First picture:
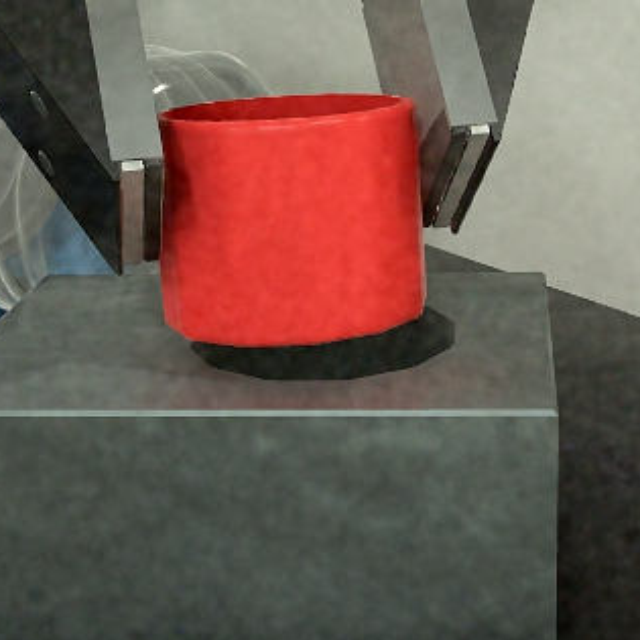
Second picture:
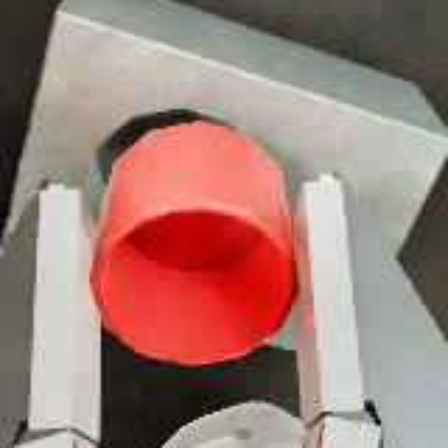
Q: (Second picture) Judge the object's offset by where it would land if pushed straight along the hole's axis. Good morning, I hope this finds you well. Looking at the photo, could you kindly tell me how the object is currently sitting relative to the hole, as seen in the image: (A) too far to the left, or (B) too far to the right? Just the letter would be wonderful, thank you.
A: B

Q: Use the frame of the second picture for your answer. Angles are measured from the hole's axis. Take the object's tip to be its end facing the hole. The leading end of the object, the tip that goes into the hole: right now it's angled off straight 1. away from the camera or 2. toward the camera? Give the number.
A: 2

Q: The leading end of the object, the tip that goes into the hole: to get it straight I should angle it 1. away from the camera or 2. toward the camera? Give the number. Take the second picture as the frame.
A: 1
